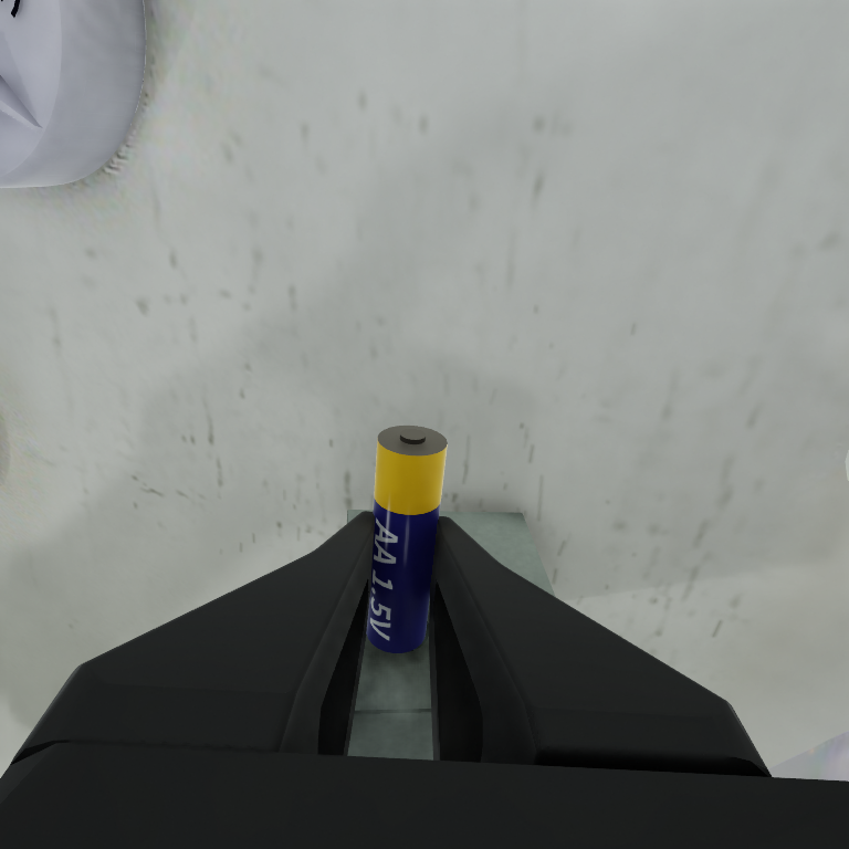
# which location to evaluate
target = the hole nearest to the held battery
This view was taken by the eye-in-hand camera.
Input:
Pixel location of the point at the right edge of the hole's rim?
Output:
(429, 630)
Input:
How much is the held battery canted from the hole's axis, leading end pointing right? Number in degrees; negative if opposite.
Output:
0.3
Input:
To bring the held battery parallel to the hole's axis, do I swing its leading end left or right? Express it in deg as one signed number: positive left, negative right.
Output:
0.3
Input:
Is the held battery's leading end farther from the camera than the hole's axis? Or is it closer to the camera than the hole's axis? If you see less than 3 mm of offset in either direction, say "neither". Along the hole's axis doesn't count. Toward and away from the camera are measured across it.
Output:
closer
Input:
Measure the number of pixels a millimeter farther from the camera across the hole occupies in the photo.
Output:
3.3
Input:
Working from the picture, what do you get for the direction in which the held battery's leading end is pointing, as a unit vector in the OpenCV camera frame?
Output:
[-0.09, 0.91, 0.40]
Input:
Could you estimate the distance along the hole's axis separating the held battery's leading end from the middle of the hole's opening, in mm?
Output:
4
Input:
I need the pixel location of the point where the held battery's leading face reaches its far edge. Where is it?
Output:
(397, 610)
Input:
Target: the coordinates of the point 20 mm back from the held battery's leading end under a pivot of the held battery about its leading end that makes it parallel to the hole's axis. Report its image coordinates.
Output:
(402, 564)
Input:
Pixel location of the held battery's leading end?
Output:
(395, 631)
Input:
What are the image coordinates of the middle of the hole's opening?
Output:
(398, 627)
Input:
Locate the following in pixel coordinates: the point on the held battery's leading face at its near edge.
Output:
(393, 654)
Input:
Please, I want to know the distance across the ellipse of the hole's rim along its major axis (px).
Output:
62
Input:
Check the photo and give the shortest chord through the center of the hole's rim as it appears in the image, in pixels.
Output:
49
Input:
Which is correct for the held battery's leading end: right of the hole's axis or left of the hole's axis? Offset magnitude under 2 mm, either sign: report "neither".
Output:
neither
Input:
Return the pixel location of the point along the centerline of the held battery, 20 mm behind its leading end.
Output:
(402, 559)
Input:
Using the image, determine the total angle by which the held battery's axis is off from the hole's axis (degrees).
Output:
4.0
